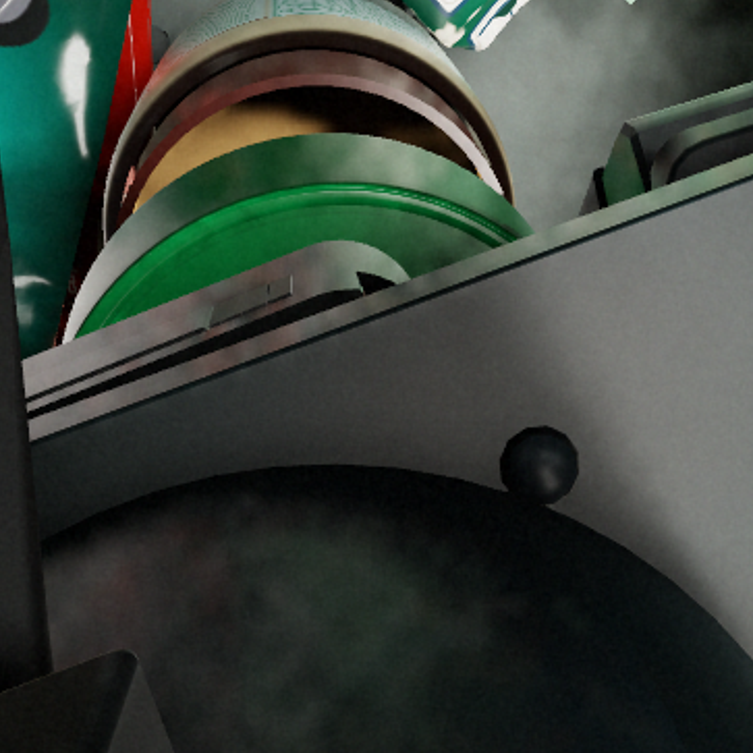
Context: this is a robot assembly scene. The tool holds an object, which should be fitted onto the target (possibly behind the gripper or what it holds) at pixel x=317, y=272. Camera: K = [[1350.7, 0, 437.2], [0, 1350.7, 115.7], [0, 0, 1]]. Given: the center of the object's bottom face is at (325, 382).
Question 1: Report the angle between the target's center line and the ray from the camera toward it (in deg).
19.8°
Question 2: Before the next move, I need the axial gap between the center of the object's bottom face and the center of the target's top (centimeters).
2.31 cm
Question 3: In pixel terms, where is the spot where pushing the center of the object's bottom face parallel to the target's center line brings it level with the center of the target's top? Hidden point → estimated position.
(319, 316)
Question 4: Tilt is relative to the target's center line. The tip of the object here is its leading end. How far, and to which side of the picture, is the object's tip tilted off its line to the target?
1.8° to the left
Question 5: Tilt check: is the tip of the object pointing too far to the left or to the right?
left
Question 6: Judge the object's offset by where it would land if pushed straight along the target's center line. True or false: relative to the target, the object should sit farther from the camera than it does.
False
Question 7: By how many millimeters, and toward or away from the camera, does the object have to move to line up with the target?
6.8 mm toward the camera.
